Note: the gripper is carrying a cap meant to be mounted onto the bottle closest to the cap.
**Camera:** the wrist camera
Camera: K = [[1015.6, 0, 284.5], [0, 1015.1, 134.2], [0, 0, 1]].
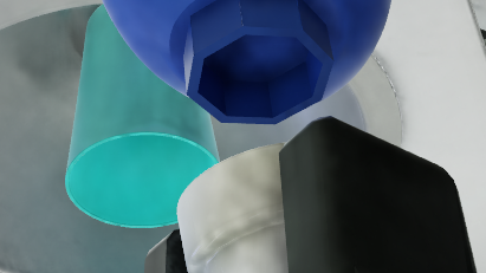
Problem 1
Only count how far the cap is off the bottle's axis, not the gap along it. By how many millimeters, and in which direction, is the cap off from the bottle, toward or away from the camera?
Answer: 4 mm away from the camera
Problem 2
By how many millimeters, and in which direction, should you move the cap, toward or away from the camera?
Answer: 4 mm toward the camera
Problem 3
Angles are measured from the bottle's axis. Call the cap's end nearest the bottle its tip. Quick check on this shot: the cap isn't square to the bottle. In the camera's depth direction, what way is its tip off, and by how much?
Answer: Toward the camera, 10°
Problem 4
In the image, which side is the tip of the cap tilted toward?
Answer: Left
